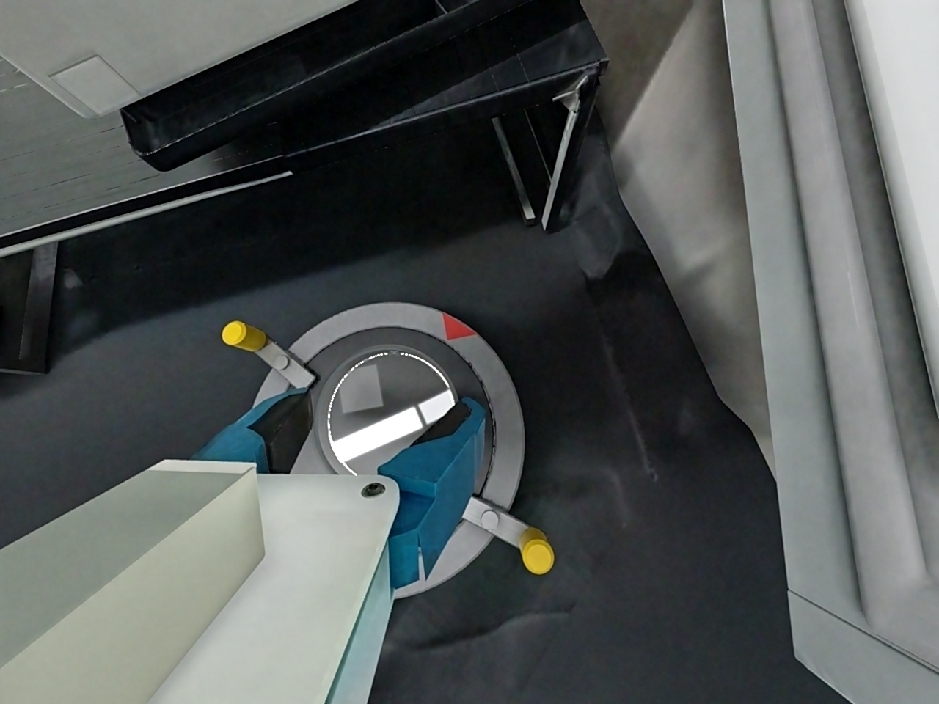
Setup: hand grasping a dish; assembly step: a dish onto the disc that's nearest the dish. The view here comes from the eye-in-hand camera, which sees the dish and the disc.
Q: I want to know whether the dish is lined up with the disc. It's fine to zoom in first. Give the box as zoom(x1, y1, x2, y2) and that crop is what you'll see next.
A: zoom(180, 260, 590, 670)
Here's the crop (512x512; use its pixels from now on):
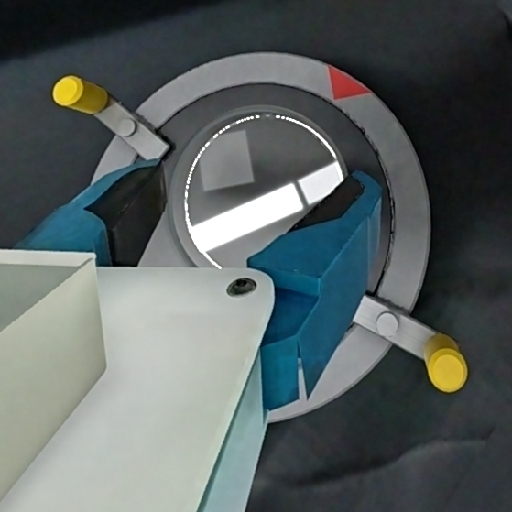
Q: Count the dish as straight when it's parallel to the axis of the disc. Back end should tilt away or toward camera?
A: toward
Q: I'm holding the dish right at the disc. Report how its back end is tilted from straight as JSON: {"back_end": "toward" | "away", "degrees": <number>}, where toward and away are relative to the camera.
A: {"back_end": "away", "degrees": 2}
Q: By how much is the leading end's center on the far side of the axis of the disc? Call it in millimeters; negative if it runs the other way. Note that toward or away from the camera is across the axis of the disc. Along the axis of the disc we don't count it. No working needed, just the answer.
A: -16
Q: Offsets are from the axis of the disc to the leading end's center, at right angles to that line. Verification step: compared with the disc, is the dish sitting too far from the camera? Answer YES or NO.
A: NO
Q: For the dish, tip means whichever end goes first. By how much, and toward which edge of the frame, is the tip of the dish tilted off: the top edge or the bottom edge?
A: 5° toward the top edge
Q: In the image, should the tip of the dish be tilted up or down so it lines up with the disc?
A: down
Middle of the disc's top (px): x=251, y=217
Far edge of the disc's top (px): x=114, y=221
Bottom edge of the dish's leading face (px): x=264, y=284
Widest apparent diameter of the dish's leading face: 172 px
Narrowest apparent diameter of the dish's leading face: 162 px
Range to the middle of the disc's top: 24.0 cm
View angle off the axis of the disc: 19 degrees
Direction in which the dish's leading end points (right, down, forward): [0.08, 0.14, 0.99]
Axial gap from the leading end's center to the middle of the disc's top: 28 mm
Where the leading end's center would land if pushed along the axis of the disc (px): x=278, y=196
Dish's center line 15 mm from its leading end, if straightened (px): x=254, y=195
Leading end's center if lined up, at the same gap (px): x=233, y=219
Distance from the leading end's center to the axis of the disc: 20 mm
